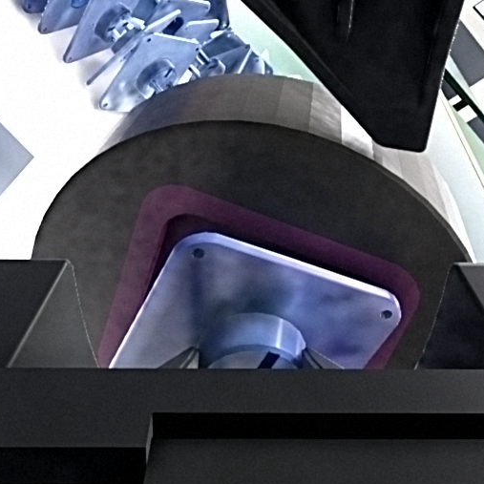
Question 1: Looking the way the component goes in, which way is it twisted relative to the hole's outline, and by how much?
Clockwise, 8°
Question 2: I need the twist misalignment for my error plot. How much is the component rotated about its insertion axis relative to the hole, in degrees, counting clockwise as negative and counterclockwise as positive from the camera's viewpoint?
-8°
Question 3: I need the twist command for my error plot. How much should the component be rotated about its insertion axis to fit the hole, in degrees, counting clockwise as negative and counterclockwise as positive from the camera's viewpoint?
8°
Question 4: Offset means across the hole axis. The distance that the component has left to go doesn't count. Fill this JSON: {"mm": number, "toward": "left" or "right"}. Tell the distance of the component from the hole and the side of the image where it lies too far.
{"mm": 1.9, "toward": "right"}
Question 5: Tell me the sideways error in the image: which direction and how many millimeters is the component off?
Right, 1.9 mm
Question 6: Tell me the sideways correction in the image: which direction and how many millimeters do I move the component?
Left, 1.9 mm
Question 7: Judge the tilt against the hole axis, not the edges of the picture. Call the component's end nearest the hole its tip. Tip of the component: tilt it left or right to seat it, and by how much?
Right by 10°
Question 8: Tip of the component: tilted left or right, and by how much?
Left by 10°
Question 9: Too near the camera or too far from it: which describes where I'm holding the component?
Too near the camera.
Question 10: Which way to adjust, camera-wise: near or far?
Far.
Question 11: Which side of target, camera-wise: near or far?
Near.
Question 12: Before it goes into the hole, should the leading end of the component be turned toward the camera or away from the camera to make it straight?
away
